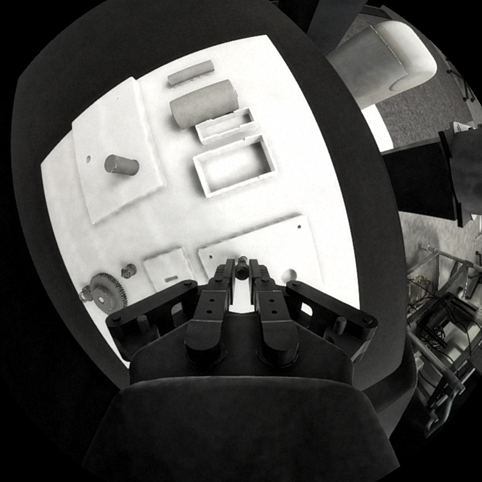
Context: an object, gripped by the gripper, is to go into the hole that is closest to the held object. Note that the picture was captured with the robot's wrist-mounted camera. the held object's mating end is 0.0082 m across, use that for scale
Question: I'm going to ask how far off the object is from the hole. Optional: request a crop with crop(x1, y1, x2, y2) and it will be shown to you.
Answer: crop(200, 200, 300, 300)
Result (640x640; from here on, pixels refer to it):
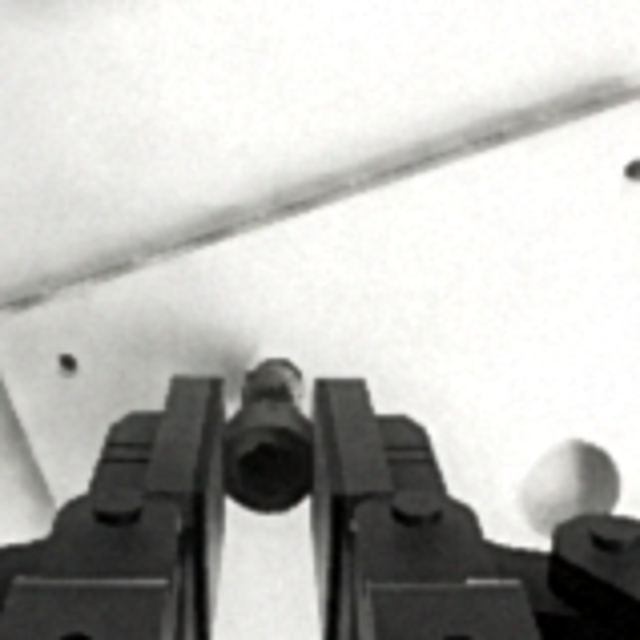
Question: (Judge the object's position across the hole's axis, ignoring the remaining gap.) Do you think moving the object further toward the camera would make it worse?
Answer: Yes
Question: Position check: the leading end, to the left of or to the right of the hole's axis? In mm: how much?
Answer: 0.3 mm left
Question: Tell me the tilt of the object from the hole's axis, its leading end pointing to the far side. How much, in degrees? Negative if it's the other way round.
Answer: -2.9
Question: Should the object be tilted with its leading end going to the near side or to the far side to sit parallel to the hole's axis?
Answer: far side
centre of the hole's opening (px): (274, 385)
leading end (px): (271, 388)
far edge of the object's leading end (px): (270, 414)
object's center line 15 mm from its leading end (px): (269, 428)
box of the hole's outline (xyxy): [244, 357, 303, 413]
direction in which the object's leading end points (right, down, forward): [0.03, -0.27, 0.96]
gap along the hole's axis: 5.9 mm
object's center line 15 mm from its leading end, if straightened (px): (269, 423)
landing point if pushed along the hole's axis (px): (272, 375)
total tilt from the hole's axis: 2.9 degrees
